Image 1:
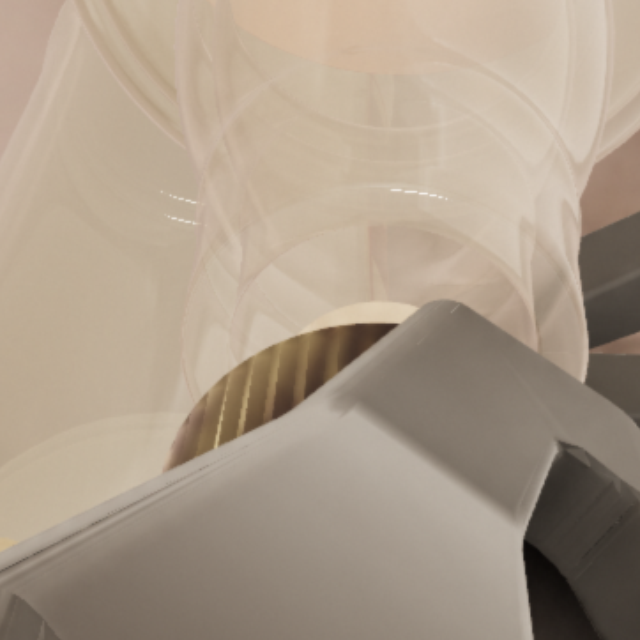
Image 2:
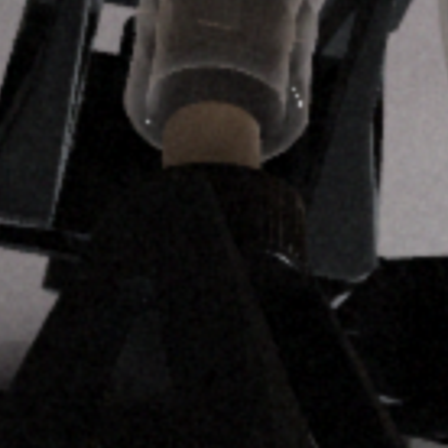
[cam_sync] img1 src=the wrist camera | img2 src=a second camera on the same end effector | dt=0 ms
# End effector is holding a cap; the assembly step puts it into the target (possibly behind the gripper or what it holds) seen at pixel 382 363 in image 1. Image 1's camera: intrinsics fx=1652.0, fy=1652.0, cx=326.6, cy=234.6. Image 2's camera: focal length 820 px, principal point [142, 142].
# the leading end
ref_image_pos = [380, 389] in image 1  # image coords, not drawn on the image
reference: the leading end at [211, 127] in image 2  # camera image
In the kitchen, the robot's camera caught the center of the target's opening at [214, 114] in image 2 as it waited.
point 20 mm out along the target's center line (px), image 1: [376, 551]
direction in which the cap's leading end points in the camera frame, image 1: [0.04, -0.44, 0.90]
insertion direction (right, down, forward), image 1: [0.05, -0.52, 0.85]
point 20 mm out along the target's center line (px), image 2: [201, 219]
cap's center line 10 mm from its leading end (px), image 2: [210, 180]
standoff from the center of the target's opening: 2.9 mm
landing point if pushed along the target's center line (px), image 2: [213, 113]
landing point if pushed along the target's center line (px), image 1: [381, 365]
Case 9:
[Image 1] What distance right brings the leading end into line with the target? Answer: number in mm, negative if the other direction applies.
0.1
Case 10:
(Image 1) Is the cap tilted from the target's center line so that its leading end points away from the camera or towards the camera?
away
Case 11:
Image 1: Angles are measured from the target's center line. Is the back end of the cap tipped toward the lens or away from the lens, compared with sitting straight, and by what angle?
Toward the lens, 5.9°
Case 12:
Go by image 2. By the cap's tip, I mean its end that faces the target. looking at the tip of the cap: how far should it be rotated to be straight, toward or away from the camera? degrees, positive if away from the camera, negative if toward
+2.4°
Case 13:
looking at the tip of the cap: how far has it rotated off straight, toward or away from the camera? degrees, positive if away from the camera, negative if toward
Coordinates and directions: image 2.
-2.4°
